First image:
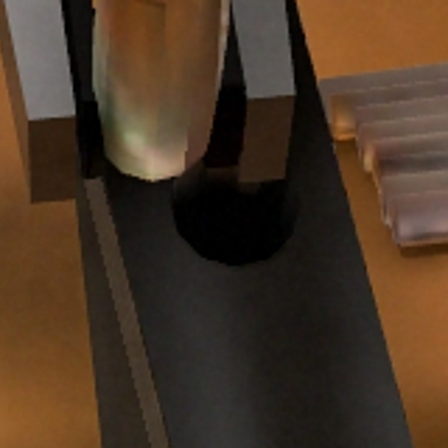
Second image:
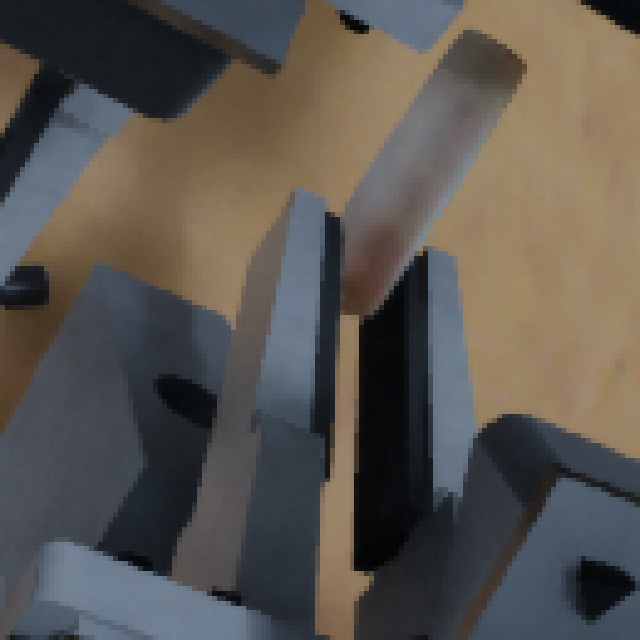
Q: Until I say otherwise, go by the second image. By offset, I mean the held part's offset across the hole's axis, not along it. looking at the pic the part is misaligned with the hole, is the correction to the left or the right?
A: to the left
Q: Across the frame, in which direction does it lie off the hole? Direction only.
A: right
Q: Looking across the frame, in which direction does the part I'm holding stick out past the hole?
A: To the right.
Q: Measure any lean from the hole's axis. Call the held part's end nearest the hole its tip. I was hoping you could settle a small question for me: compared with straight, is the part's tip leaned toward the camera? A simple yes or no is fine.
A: No
